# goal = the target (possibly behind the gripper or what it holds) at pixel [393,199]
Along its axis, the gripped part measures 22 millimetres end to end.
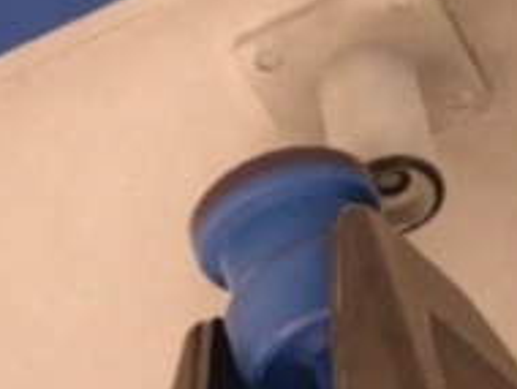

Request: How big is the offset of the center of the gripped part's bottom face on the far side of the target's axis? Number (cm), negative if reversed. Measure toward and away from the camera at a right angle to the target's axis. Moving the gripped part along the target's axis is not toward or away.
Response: -0.58

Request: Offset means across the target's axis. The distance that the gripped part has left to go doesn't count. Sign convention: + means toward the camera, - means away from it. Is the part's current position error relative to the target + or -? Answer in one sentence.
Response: The error is +.
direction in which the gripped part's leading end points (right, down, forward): [-0.27, -0.75, 0.60]
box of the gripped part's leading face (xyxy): [186, 141, 371, 265]
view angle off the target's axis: 43°

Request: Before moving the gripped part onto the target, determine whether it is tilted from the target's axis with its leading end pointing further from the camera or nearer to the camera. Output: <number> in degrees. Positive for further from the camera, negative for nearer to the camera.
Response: -11

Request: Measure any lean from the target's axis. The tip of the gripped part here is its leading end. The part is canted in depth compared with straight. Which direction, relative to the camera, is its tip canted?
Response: Toward the camera
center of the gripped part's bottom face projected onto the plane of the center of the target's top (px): (273, 168)
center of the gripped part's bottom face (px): (279, 205)
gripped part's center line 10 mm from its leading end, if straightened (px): (295, 297)

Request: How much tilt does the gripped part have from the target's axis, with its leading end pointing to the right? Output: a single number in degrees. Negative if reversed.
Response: -8

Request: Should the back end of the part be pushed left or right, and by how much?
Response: Left, 8°
